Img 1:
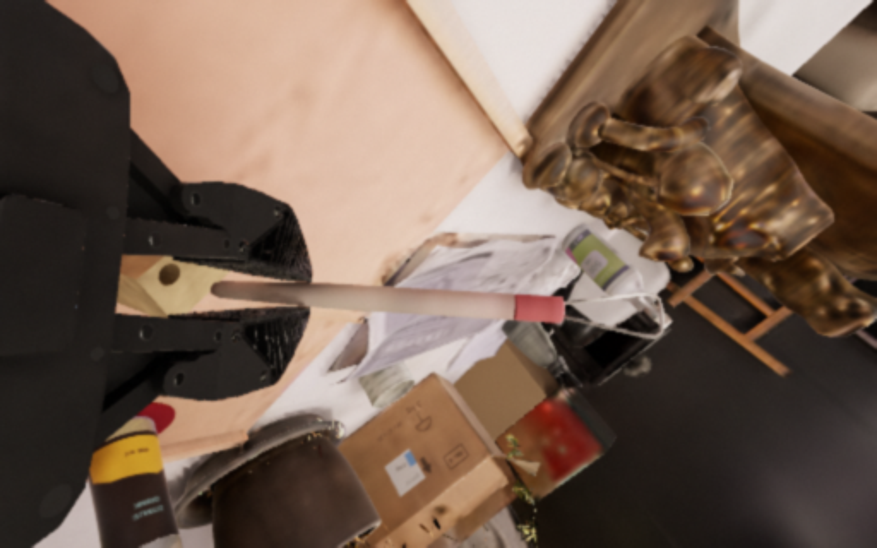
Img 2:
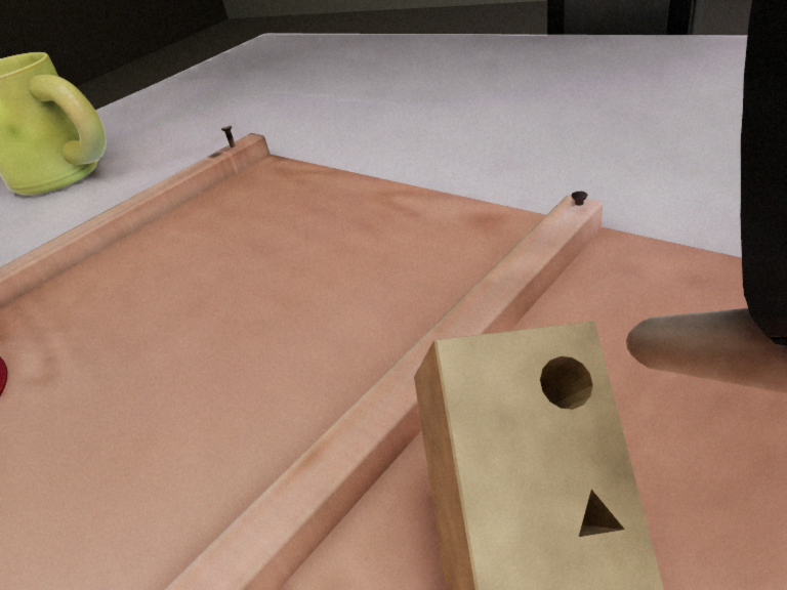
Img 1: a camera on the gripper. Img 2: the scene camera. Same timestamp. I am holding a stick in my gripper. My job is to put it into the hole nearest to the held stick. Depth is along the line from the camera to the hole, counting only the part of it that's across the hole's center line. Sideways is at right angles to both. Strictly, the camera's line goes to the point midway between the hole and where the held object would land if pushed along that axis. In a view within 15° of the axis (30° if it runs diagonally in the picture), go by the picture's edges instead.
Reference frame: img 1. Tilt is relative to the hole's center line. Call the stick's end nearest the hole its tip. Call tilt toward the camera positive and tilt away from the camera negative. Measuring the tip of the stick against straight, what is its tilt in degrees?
+7°

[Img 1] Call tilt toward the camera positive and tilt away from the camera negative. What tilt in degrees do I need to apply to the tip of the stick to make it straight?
-7°

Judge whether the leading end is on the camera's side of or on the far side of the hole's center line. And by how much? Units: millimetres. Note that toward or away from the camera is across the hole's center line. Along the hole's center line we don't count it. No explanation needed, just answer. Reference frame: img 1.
3 mm to the camera's side

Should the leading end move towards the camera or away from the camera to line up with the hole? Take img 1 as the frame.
away
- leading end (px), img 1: (214, 289)
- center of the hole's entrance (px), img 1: (169, 274)
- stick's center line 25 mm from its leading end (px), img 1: (263, 291)
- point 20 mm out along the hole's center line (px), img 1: (199, 285)
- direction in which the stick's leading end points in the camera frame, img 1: [-1.00, -0.05, 0.07]
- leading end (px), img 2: (643, 342)
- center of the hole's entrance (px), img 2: (566, 382)
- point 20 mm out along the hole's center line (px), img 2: (602, 362)
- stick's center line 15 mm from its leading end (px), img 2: (697, 345)
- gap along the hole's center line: 32 mm
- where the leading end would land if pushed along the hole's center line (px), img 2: (576, 378)
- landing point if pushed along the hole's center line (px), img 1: (166, 272)
